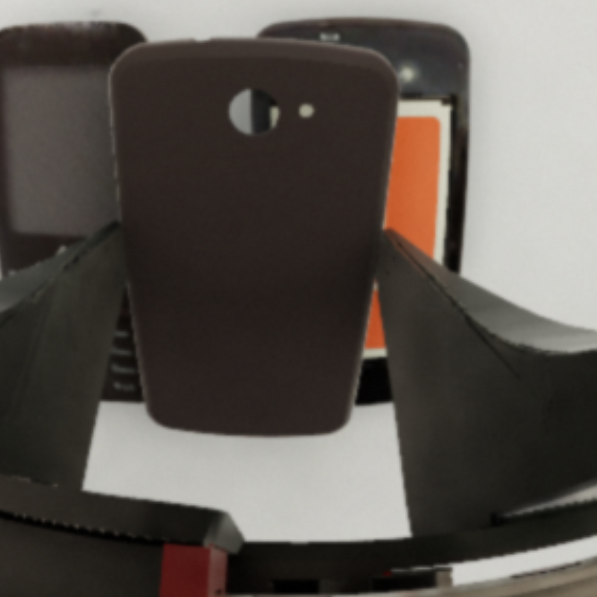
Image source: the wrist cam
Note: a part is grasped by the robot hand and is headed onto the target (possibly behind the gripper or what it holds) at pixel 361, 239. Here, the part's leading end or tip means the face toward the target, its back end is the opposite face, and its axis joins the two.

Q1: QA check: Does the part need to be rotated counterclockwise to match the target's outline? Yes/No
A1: Yes
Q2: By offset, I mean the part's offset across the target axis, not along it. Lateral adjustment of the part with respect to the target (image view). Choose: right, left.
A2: Right
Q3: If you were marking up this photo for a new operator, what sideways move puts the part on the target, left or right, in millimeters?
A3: Right, 34.0 mm
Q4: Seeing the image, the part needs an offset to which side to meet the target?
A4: The right
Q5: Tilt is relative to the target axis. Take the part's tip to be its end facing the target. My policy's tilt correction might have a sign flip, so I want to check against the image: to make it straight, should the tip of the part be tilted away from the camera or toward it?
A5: The tip should be tilted away from the camera.
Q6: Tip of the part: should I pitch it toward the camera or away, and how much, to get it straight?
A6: Away, 12°
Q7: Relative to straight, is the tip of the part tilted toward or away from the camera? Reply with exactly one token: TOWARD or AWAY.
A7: TOWARD
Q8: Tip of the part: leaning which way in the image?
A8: Right
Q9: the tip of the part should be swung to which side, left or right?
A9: left
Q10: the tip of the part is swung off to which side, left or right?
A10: right
